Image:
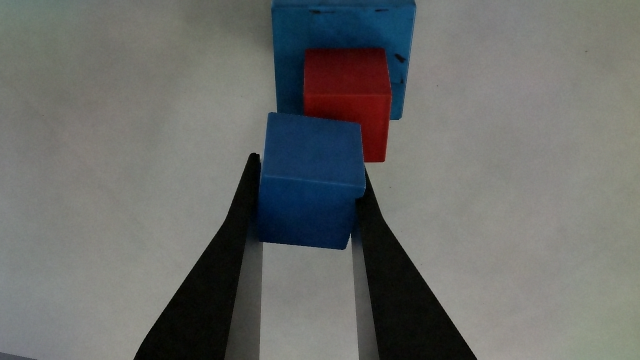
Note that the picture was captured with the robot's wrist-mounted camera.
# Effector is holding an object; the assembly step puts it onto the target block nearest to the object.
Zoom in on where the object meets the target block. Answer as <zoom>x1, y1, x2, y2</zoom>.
<zoom>170, 0, 490, 320</zoom>
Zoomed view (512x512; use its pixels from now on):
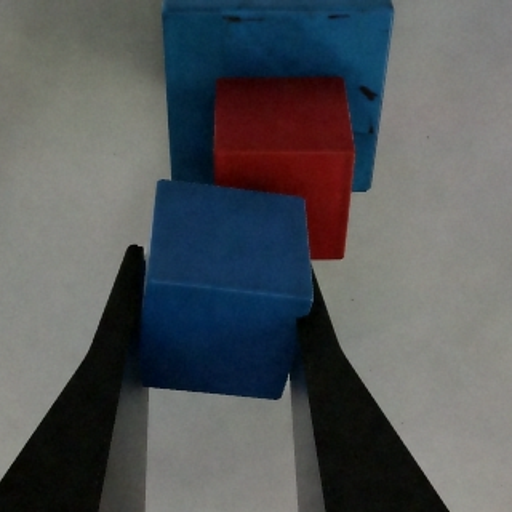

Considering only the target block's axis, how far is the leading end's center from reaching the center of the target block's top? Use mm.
8.3 mm

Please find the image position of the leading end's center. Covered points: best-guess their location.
(220, 241)

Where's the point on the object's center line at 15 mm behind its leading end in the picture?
(219, 292)

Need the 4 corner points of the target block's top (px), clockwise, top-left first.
(212, 151), (356, 150), (344, 261), (215, 262)

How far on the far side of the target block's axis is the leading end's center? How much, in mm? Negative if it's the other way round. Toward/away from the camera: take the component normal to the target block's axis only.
+1.1

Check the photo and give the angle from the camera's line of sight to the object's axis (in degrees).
41°

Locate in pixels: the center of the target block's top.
(282, 209)

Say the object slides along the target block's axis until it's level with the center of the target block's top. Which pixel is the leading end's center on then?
(220, 215)

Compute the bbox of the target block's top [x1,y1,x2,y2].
[212, 150, 356, 262]

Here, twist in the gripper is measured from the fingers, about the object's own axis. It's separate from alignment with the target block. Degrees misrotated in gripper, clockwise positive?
+11°

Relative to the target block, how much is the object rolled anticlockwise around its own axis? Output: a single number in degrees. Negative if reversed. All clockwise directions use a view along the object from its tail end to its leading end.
-10

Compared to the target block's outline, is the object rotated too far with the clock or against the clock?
with

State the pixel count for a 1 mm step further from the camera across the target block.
3.7

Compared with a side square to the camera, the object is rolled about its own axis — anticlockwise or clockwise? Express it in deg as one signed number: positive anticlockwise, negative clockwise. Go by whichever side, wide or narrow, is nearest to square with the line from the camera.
-9

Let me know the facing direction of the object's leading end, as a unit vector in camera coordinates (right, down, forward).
[-0.01, -0.70, 0.72]
